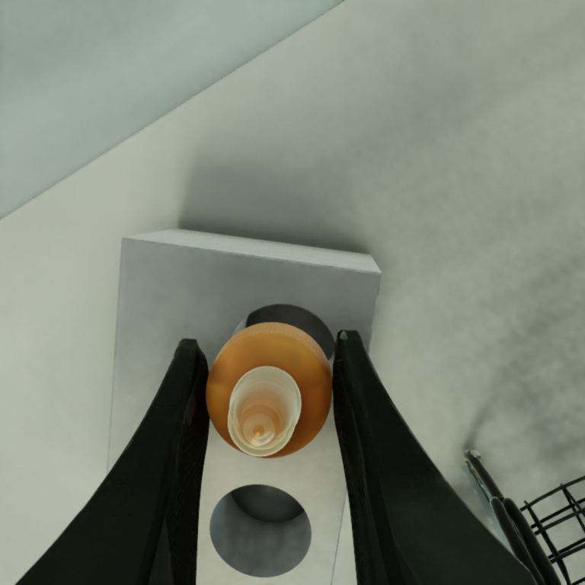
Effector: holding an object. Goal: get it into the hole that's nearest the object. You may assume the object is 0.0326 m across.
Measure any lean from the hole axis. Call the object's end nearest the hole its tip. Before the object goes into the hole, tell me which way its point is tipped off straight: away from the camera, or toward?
Away
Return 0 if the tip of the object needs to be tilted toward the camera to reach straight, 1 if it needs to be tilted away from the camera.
0
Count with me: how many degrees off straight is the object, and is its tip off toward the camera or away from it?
13 degrees, away from the camera.
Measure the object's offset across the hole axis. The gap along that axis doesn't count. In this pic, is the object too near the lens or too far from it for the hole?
Too far
